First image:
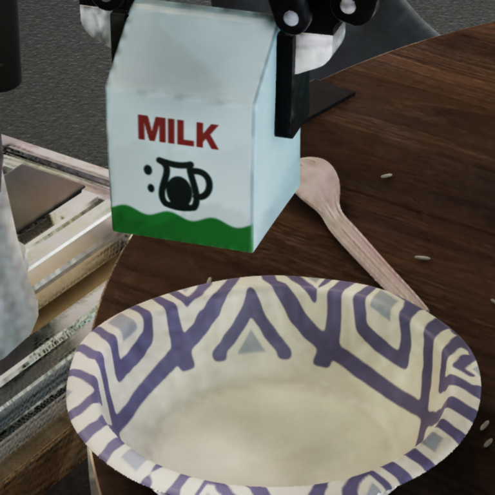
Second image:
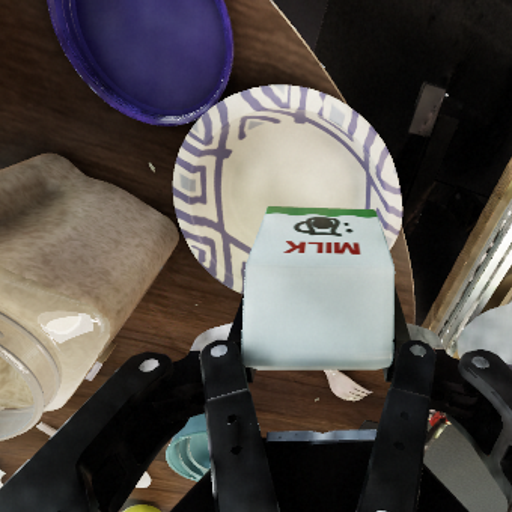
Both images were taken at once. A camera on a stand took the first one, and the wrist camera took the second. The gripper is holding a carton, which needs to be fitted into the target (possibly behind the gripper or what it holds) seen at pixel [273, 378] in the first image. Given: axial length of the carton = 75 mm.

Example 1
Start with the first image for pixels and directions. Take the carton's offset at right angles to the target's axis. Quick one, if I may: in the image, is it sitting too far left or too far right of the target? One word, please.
left
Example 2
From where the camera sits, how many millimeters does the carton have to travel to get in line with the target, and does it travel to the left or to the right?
22.5 mm, to the right
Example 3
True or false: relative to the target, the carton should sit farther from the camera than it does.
True
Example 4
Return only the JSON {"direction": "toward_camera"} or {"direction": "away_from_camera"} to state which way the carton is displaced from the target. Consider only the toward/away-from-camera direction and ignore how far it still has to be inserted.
{"direction": "toward_camera"}
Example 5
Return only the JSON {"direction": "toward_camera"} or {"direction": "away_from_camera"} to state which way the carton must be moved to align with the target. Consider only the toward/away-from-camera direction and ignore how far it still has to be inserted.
{"direction": "away_from_camera"}
